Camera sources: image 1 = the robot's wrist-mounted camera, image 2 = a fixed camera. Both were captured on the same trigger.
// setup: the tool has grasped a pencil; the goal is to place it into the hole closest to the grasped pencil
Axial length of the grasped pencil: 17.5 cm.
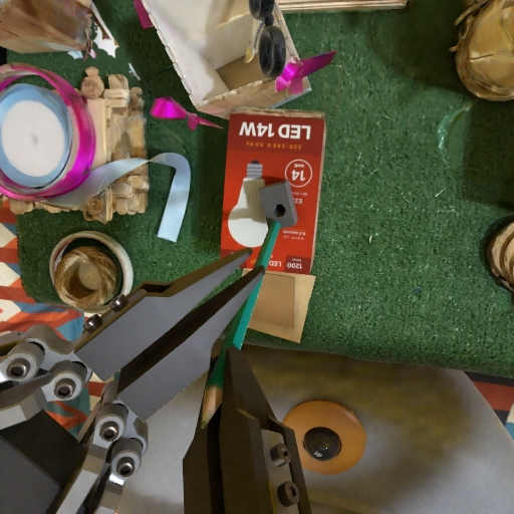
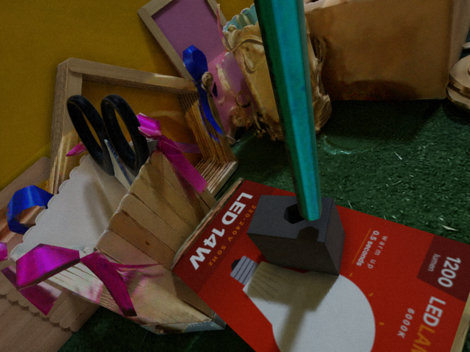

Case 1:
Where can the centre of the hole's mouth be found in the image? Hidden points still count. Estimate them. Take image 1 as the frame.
[279, 210]

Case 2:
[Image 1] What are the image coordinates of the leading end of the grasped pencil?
[275, 225]

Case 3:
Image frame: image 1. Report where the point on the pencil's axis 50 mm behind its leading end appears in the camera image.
[264, 255]

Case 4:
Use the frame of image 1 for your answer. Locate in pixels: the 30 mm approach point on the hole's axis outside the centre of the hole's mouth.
[273, 217]

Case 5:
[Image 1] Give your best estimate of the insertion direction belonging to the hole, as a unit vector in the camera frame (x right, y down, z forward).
[0.18, -0.25, 0.95]

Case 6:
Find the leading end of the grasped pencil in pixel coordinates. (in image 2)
[311, 212]

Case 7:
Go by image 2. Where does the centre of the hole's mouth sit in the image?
[295, 213]

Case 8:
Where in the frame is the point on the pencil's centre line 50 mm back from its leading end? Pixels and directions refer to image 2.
[292, 88]

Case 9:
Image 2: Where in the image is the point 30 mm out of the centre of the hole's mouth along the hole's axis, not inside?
[268, 160]

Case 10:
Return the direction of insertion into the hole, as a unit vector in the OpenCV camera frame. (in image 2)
[0.42, 0.65, 0.64]

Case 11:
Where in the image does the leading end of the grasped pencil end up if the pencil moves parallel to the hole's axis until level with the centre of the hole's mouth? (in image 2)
[316, 224]

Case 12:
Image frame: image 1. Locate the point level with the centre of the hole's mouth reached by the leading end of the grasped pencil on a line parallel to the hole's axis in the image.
[276, 223]

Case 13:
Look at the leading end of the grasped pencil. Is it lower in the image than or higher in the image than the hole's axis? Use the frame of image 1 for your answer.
Lower

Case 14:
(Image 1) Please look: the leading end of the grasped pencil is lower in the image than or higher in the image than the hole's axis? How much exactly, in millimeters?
Lower, 9.4 mm

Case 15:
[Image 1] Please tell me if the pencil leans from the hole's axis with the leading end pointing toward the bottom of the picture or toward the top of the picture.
Up

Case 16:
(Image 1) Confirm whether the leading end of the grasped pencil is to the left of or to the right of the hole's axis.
Left

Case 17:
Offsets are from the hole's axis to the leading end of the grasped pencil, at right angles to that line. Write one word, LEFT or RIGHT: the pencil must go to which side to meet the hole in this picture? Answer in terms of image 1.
RIGHT

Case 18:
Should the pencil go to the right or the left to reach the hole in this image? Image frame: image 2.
The left
